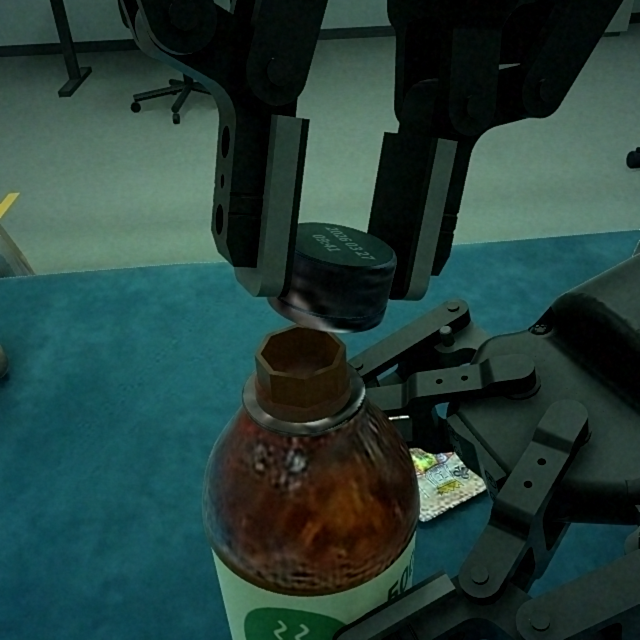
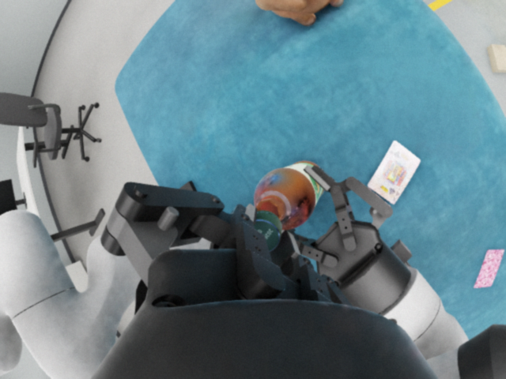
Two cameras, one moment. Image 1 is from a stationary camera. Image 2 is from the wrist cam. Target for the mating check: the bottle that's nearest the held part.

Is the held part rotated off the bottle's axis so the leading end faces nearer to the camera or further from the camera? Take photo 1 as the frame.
Nearer

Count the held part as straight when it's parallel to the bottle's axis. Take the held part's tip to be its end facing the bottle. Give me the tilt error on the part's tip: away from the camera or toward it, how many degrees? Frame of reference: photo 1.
Toward the camera, 7°

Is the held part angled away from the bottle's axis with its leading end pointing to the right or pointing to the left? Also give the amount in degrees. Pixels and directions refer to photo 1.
Left, 12 deg

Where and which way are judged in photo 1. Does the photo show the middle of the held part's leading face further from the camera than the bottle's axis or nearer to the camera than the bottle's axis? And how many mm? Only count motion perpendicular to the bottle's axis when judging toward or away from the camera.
Nearer, 2.0 mm

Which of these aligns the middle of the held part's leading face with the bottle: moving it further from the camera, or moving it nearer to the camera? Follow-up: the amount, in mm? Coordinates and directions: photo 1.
Further, 2.0 mm

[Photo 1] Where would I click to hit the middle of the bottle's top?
(300, 349)

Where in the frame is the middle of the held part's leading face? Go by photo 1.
(325, 303)

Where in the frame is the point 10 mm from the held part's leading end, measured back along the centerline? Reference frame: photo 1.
(333, 265)

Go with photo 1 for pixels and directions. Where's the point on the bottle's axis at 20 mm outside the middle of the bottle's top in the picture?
(295, 282)

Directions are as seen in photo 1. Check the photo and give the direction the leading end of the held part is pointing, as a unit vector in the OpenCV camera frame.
[-0.18, 0.88, 0.45]

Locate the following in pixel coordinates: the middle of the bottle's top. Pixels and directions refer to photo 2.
(267, 213)

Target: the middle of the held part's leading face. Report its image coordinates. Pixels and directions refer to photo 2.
(263, 227)

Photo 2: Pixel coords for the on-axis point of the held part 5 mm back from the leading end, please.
(262, 230)

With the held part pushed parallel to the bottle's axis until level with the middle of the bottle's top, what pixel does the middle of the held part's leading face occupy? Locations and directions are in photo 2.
(269, 221)

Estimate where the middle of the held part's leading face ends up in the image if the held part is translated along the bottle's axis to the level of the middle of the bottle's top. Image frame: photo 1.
(327, 353)

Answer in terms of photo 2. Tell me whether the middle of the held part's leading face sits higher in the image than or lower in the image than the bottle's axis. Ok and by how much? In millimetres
Lower, 6.7 mm

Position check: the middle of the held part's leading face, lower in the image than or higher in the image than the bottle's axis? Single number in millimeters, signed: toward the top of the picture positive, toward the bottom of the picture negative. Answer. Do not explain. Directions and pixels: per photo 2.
-6.7
